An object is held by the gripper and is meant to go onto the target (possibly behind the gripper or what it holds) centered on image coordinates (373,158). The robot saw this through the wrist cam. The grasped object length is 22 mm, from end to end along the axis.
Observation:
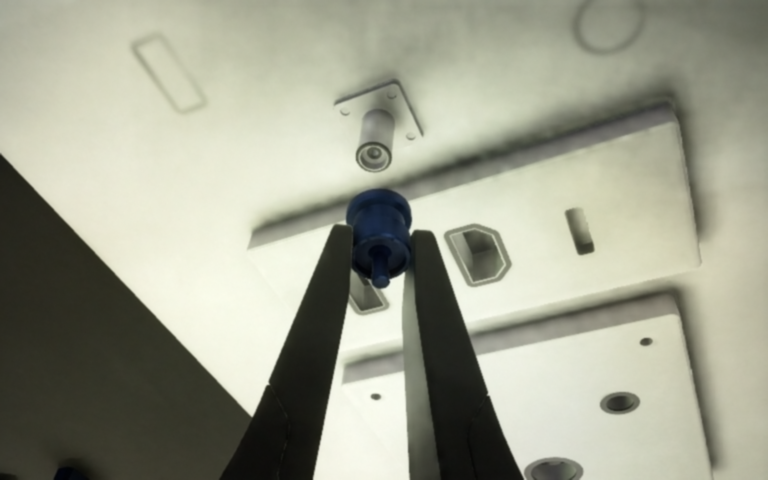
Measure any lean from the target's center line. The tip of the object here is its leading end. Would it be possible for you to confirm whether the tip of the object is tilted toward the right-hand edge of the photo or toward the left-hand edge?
It is tilted toward the left-hand edge.
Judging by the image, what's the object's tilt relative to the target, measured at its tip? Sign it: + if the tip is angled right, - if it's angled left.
-5°
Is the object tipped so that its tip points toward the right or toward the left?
Its tip points toward the left.
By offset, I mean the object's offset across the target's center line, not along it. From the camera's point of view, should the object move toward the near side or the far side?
Toward the near side.
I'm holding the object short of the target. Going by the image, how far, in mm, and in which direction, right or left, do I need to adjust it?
2.7 mm, left
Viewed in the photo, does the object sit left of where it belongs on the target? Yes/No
No
